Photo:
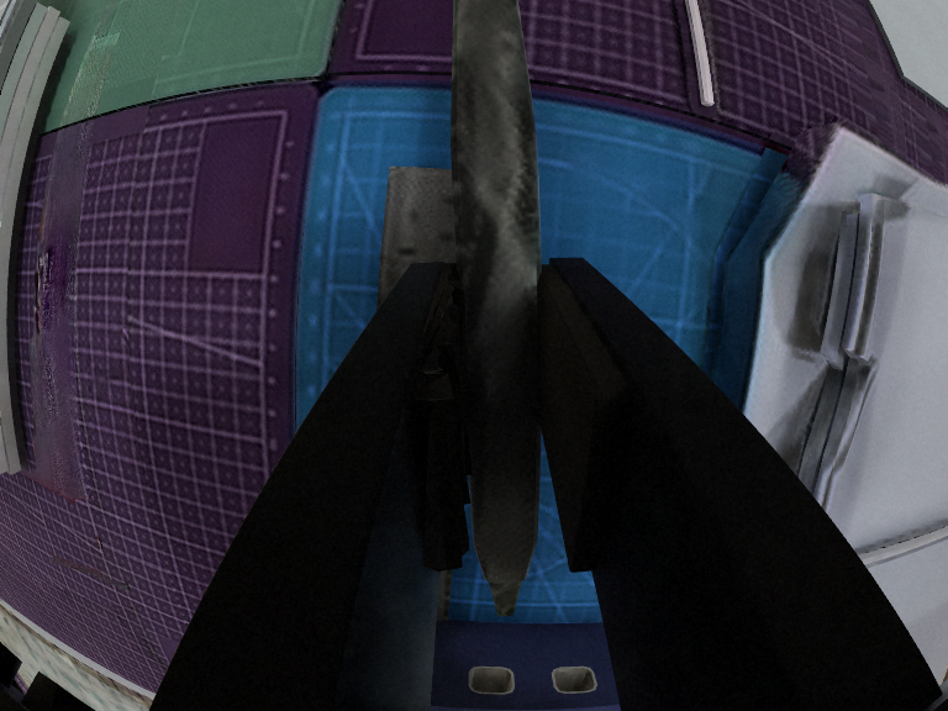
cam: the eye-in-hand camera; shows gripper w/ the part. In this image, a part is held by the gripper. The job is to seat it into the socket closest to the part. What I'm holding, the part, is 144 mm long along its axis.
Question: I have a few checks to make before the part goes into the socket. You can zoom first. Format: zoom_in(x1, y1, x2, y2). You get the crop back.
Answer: zoom_in(390, 461, 640, 711)
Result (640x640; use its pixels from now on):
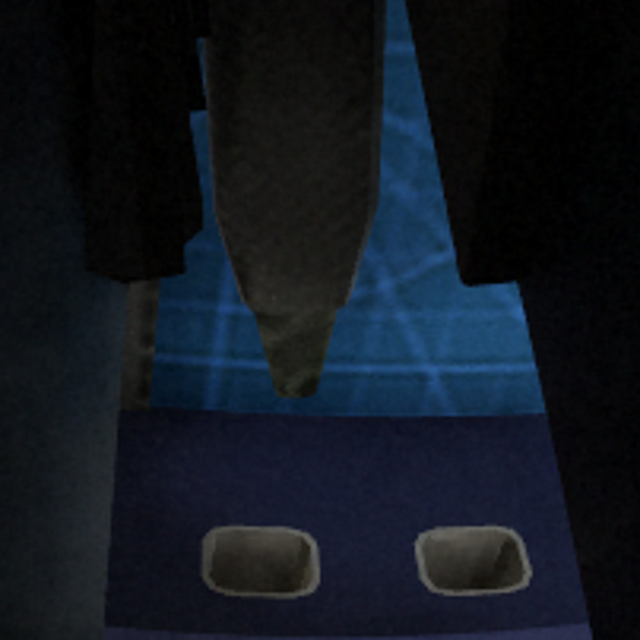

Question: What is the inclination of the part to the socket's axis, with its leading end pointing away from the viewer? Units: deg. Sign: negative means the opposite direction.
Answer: 9

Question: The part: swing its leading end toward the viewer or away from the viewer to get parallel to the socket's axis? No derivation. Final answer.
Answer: toward

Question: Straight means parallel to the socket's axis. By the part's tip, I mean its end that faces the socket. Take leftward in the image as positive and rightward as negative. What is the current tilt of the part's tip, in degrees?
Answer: -6°

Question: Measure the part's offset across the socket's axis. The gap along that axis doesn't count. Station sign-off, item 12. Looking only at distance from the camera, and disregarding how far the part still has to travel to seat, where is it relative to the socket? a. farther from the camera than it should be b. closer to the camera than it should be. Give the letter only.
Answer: b
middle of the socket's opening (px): (260, 561)
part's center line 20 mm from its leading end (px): (295, 262)
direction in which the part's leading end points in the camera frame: [0.05, 0.96, 0.29]
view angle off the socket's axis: 38 deg
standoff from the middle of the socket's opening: 31.7 mm
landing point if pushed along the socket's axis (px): (261, 573)
